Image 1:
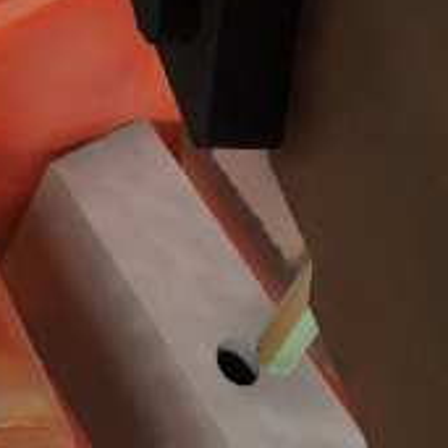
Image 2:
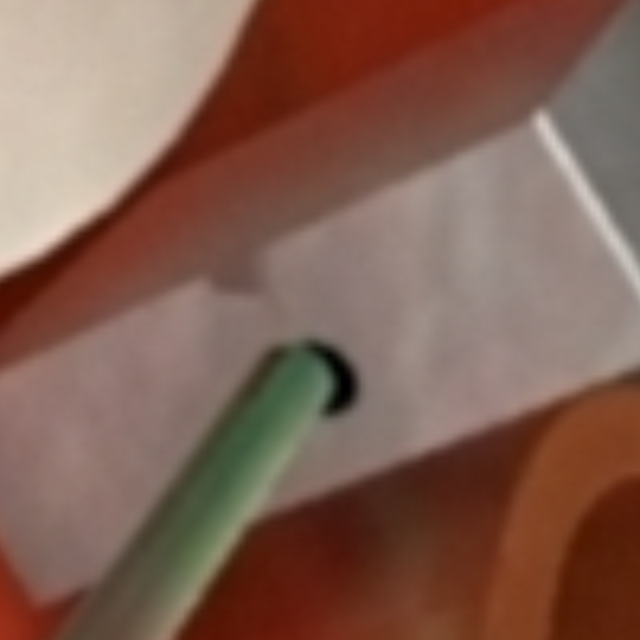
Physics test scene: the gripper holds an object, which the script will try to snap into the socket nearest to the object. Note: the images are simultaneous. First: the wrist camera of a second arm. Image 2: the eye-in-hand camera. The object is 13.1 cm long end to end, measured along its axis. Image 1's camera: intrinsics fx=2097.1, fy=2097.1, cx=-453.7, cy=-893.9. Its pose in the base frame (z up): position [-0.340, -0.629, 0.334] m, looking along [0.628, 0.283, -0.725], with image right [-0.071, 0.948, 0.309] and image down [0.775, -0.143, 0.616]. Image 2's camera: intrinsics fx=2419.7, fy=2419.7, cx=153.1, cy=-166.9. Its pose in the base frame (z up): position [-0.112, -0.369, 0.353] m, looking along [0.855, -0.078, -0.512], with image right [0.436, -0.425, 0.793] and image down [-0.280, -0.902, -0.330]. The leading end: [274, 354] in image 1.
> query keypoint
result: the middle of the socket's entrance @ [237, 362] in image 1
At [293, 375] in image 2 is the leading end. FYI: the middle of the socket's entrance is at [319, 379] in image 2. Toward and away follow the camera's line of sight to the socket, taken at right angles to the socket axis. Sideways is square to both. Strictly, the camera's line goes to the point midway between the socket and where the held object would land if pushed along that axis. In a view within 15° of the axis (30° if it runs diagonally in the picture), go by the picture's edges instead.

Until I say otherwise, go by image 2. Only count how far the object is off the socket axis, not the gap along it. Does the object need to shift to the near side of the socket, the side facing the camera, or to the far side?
far

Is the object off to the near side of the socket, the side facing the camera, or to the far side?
near

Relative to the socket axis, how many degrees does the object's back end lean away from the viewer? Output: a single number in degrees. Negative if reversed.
1

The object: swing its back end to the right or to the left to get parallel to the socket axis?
Left

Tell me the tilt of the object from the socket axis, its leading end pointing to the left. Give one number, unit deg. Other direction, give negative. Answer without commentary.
3
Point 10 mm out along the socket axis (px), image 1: [253, 340]
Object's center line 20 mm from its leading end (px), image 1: [302, 311]
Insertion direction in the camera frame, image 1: [-0.07, 0.77, 0.63]
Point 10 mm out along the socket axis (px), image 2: [275, 434]
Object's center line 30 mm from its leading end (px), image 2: [152, 582]
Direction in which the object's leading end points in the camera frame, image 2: [0.40, -0.33, 0.85]
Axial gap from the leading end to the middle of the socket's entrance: 7.2 mm
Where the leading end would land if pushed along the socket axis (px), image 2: [325, 336]
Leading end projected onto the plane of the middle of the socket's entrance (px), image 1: [262, 370]
